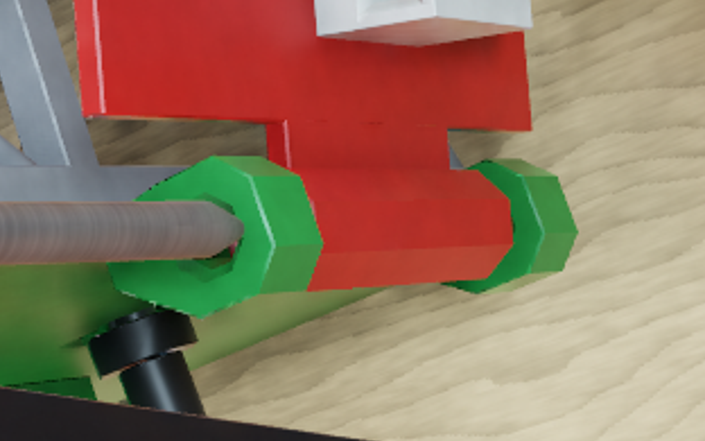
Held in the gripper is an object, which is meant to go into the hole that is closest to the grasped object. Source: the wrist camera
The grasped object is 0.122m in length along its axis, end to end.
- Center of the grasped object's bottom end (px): [237, 228]
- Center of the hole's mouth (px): [205, 237]
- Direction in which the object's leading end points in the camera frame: [0.68, 0.01, 0.73]
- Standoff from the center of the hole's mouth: 1 mm
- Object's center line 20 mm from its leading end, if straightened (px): [123, 232]
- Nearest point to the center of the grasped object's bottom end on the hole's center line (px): [200, 237]
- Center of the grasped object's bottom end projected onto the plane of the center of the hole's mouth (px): [241, 228]

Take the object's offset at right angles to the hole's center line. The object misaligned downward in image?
No

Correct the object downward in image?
Yes

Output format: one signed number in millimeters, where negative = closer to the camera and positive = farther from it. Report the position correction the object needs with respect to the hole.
5

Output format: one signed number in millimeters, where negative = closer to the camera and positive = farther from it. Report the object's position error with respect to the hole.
-5
